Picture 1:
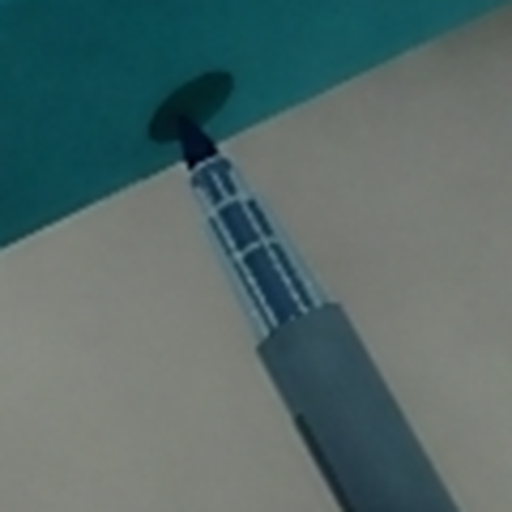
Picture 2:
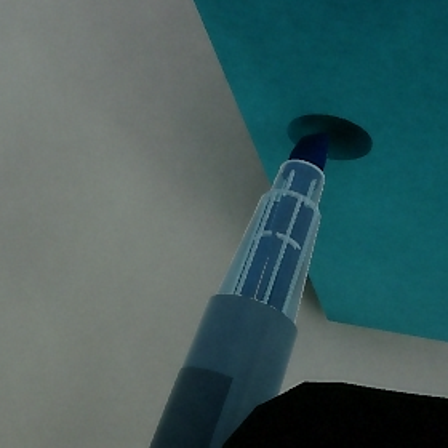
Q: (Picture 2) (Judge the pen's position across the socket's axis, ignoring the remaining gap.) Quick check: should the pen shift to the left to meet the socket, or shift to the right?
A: It should shift to the right.

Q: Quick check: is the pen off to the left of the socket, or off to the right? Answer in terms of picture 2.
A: It's off to the left.

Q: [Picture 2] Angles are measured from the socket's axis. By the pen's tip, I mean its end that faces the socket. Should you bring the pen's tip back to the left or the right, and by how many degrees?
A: The left, 5°

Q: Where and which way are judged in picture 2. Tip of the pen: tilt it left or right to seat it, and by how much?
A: Left by 5°

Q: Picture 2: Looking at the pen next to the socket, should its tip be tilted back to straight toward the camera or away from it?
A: Its tip should be tilted back toward the camera.

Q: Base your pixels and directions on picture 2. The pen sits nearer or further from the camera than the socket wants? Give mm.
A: Nearer, 0.8 mm.
